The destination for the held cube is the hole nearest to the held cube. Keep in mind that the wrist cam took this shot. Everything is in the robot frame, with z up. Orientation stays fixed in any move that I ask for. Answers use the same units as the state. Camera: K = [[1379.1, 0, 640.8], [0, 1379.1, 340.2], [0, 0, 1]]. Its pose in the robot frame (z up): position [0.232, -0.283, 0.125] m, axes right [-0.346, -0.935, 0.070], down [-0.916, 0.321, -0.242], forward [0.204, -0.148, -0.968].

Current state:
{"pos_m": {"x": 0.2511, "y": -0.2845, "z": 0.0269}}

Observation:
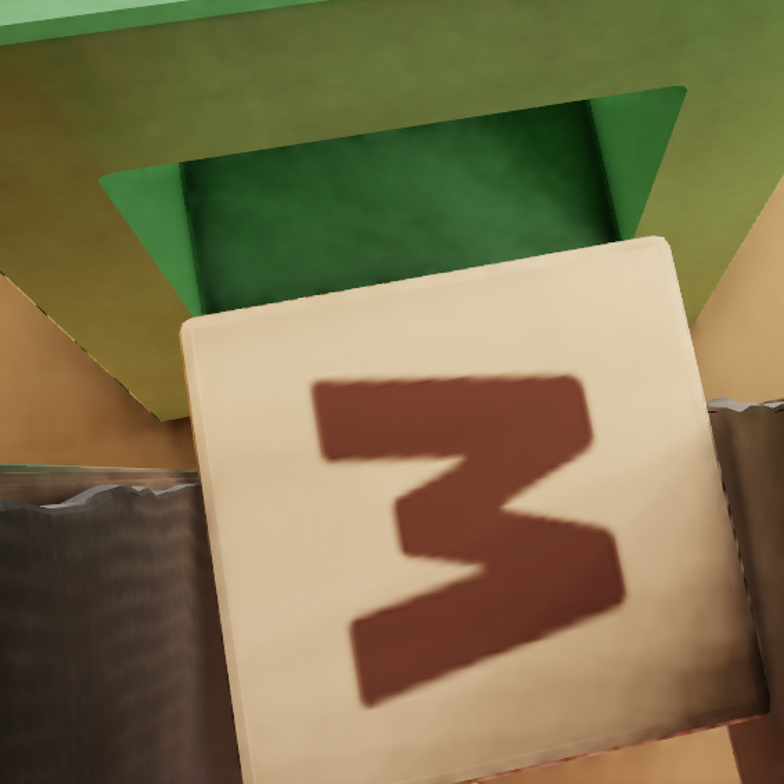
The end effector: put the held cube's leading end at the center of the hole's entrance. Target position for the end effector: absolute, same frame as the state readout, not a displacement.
{"x": 0.2595, "y": -0.2851, "z": 0.0268}
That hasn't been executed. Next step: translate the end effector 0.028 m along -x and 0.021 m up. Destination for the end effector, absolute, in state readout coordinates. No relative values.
{"x": 0.2231, "y": -0.2845, "z": 0.0479}
